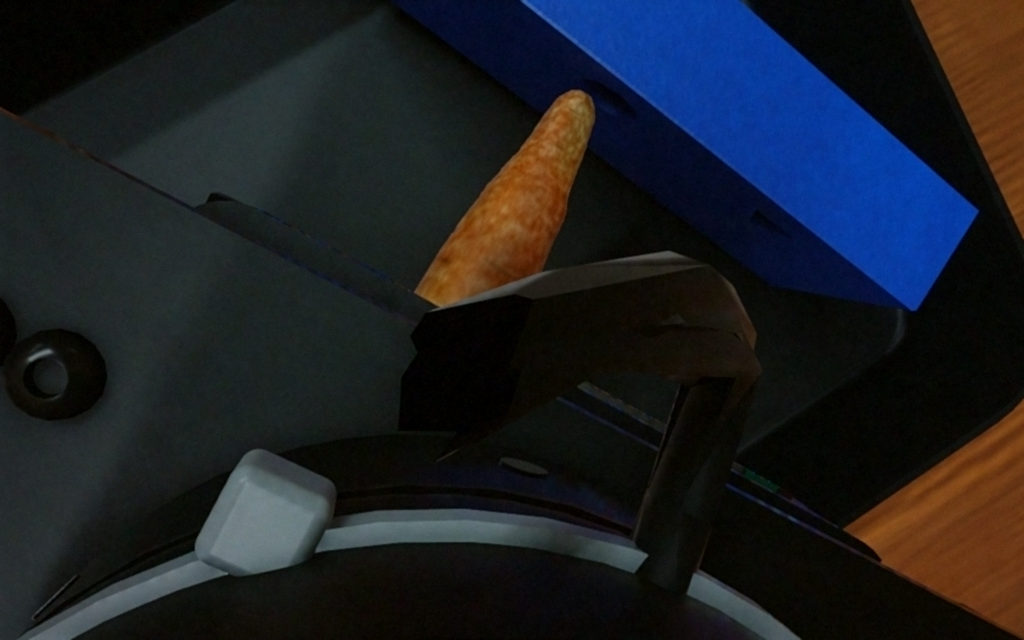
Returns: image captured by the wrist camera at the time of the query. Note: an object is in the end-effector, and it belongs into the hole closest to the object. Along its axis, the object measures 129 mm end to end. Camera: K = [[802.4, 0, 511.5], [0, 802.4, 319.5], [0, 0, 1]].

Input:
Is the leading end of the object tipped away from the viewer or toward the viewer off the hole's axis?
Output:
away
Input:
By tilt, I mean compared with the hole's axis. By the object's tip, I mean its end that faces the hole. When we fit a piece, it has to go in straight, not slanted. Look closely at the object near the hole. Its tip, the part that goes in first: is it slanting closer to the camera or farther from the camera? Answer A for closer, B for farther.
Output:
B
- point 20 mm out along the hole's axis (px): (552,184)
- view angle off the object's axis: 69 degrees
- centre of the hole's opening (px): (606,99)
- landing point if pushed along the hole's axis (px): (593,77)
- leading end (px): (584,91)
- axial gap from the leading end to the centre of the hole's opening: 3.2 mm
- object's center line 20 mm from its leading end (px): (537,183)
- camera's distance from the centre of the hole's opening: 16.6 cm
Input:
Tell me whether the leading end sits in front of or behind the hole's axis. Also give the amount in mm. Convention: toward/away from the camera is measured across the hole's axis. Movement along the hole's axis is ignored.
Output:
6.7 mm in front
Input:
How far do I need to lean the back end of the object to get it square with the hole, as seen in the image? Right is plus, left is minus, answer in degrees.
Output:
-5°
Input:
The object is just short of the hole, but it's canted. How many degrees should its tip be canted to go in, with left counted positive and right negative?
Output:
-5°
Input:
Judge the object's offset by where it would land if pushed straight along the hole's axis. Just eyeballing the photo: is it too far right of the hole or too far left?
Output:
It's too far left.
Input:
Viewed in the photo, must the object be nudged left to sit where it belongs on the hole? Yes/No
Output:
No
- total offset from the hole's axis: 8.0 mm
